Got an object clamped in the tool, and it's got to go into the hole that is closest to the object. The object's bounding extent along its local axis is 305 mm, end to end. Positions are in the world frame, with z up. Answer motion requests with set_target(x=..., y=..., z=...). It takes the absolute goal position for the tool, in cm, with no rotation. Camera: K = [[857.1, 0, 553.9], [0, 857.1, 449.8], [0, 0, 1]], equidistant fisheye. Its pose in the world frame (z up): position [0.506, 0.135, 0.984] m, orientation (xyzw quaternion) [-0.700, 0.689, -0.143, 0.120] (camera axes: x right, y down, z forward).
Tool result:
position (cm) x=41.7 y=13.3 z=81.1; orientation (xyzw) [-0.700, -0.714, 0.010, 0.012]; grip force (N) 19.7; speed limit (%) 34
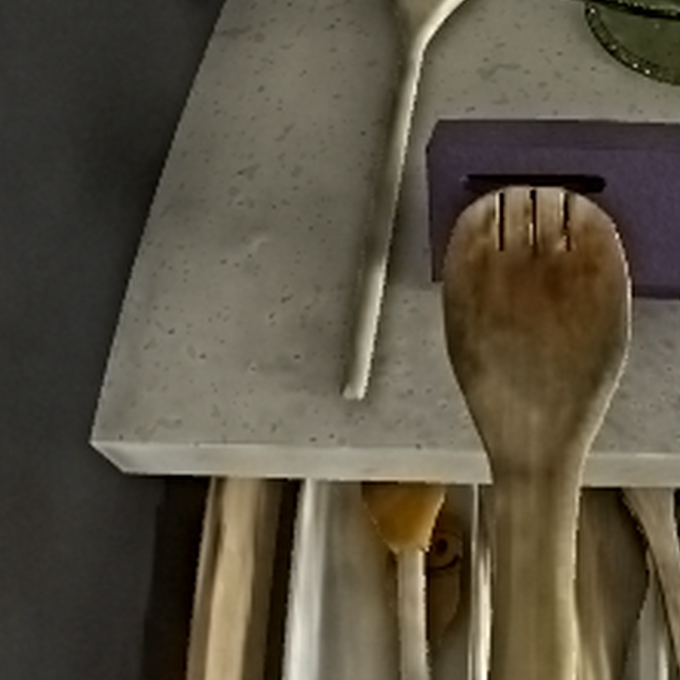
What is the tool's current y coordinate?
13.3
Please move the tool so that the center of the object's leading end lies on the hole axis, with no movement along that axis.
set_target(x=41.7, y=13.3, z=81.1)
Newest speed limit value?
34%
